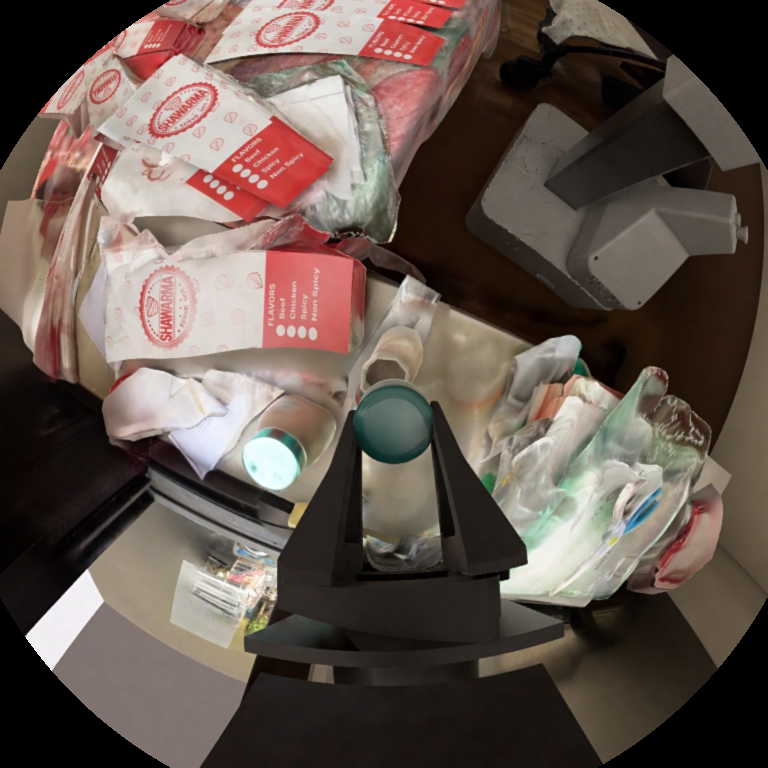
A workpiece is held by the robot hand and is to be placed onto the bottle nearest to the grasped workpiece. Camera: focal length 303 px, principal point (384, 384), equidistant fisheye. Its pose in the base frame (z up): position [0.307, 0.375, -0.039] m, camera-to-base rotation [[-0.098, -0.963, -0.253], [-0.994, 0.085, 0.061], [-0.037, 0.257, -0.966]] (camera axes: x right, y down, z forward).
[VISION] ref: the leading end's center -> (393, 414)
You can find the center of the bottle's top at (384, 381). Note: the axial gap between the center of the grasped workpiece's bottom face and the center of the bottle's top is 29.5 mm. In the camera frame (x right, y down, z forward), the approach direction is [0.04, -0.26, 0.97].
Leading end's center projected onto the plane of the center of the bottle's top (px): (394, 396)
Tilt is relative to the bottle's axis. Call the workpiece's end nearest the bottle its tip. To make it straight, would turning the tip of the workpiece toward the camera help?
Yes
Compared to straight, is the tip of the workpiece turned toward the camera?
No
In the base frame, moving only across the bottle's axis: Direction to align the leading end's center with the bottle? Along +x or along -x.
+x
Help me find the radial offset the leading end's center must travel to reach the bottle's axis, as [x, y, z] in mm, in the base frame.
[9.9, 4.5, 0.0]
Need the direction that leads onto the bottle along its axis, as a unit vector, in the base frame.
[0.00, 0.00, -1.00]
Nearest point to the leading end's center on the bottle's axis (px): (382, 396)
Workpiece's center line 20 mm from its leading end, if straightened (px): (393, 430)
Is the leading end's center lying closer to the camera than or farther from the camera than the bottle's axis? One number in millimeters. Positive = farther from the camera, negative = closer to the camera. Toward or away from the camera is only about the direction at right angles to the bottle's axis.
9.0
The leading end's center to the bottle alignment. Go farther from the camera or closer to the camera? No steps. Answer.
Closer
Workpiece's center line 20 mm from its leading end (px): (394, 426)
